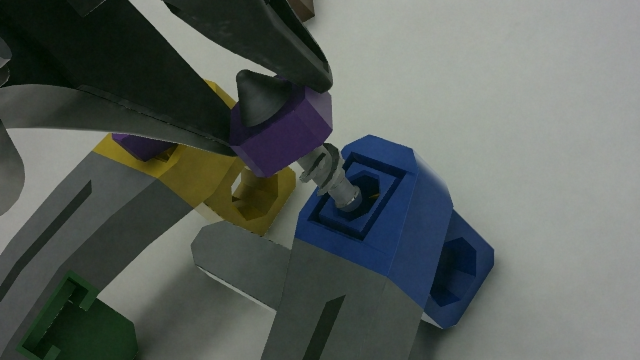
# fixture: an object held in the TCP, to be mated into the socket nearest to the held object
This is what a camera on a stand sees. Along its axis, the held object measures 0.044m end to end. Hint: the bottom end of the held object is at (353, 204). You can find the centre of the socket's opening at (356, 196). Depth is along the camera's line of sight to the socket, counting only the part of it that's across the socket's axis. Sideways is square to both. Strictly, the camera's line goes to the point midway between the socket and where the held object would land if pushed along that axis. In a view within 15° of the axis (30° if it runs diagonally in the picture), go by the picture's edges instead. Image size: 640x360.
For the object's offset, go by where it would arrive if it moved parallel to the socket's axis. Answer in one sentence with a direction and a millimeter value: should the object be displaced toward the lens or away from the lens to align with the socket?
It should be displaced 3 mm away from the lens.
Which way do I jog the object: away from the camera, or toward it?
away
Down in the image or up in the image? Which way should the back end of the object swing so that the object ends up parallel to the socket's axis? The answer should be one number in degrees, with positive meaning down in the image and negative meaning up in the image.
6
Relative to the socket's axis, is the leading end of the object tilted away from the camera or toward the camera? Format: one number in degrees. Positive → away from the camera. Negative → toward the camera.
-13
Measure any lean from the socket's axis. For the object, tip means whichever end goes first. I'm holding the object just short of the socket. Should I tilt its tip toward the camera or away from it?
Away from the camera.
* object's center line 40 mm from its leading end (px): (250, 85)
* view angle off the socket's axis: 49 degrees
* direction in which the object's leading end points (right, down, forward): [0.58, 0.67, 0.46]
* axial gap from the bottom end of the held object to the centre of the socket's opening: 1 mm
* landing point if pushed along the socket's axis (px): (357, 207)
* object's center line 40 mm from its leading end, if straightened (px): (252, 111)
